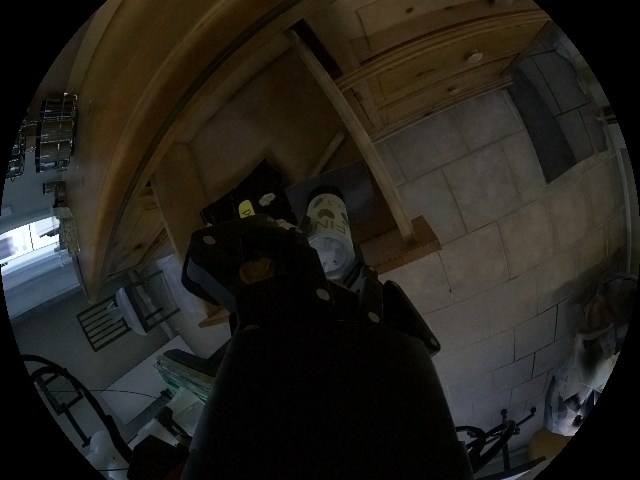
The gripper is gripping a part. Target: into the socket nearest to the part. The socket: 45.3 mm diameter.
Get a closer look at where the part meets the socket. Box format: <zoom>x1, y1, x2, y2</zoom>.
<zoom>270, 160, 390, 280</zoom>
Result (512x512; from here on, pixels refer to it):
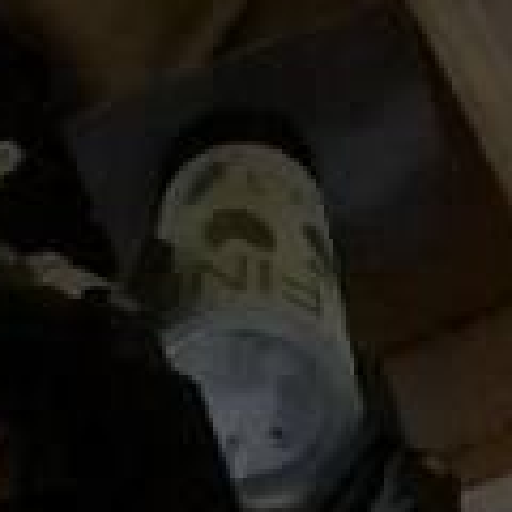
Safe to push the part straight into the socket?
Not yet. Tilt the part's back end 3° right and 8° up in the image, pivoting on its leading end. Move the part 3 mm up in the image. Then slide it straight in.
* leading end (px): (243, 217)
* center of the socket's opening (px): (237, 190)
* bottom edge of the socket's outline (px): (237, 270)
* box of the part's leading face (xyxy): [164, 141, 322, 288]
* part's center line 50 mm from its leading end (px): (241, 306)
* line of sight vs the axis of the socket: 11°
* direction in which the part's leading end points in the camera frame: [0.03, -0.48, 0.88]
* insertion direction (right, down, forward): [-0.01, -0.35, 0.94]
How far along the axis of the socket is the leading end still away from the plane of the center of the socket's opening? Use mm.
Can't tell exactly from nearly end-on: probably 4 to 31 mm. A side view would help.
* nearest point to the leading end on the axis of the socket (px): (241, 206)
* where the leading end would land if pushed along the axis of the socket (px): (239, 200)
